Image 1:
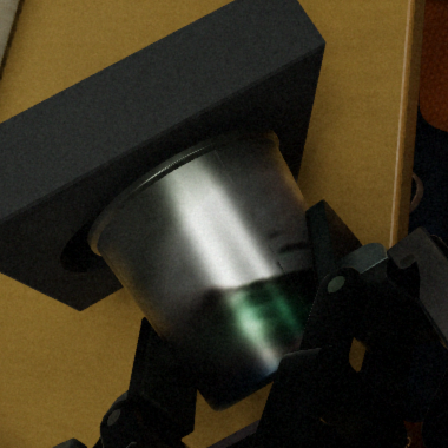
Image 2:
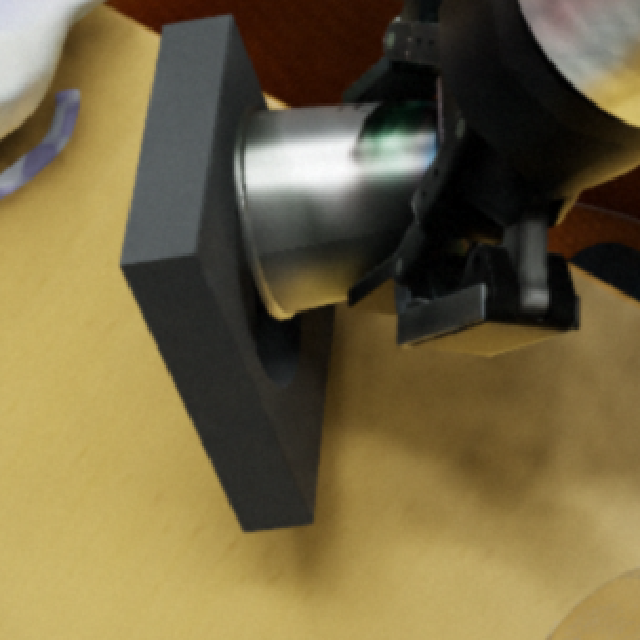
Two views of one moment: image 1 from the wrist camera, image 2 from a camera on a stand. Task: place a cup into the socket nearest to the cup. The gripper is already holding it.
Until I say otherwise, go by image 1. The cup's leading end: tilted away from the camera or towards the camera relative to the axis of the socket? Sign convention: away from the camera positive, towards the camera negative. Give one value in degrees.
-0.8
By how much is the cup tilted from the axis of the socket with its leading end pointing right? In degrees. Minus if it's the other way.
-0.7
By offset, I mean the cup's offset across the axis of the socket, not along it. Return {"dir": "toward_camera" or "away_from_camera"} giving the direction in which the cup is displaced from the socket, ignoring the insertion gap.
{"dir": "toward_camera"}
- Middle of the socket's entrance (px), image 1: (154, 218)
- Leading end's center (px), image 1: (185, 193)
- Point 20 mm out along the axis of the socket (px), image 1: (183, 268)
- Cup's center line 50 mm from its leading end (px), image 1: (268, 328)
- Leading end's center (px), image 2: (266, 213)
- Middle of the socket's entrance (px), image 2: (269, 279)
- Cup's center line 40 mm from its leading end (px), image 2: (388, 194)
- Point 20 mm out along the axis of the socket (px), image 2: (329, 270)
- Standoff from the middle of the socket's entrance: 3.0 mm
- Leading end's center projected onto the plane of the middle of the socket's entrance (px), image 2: (257, 214)
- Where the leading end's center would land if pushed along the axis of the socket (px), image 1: (180, 185)
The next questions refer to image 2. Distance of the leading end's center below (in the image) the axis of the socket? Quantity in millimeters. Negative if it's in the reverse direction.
-20.9
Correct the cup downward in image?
Yes
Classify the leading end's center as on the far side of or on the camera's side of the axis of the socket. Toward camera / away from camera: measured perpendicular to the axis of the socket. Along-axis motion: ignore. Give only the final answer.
Camera's side
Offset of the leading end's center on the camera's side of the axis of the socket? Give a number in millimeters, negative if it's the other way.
+2.4
